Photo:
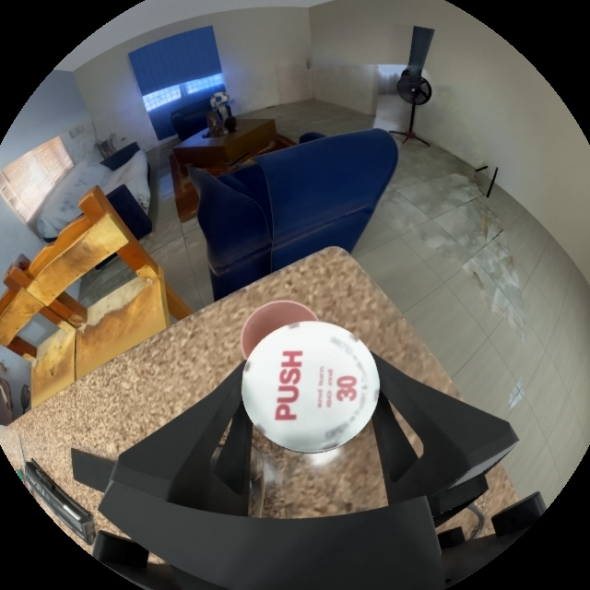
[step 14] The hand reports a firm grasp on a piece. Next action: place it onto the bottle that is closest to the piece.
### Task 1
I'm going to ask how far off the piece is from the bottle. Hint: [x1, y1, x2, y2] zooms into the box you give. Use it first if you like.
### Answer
[150, 180, 510, 540]
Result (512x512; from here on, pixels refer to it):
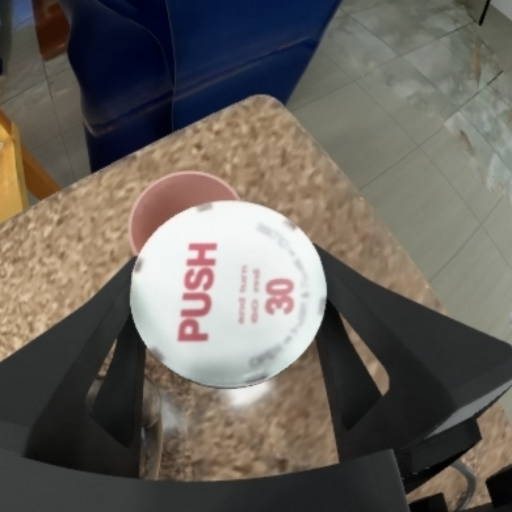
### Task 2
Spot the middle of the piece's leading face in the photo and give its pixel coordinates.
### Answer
x=228, y=297
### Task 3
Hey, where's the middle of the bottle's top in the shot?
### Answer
x=186, y=223
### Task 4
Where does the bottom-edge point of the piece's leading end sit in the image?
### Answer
x=229, y=389
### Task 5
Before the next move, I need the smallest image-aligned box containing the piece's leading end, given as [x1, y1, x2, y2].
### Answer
[137, 216, 320, 388]
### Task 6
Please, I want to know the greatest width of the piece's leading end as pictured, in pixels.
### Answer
183
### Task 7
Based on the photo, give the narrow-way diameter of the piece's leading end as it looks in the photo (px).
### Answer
171
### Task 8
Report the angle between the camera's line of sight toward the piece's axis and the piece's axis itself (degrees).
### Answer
13
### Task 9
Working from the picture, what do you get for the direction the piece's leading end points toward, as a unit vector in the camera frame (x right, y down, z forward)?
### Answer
[0.07, 0.60, 0.80]
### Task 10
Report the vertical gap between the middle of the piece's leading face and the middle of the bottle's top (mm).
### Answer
19
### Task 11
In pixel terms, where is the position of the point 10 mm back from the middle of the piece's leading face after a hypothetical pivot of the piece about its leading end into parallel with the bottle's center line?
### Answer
x=227, y=292
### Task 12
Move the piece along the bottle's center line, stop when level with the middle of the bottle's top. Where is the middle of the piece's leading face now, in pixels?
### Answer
x=229, y=303
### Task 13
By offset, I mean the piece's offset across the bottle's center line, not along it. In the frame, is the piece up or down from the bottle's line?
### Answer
It's down from the line in the frame.
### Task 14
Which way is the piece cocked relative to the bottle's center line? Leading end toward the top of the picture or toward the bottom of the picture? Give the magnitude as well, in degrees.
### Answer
6° down
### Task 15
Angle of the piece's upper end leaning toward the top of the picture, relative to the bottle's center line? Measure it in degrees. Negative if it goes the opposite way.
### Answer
+6
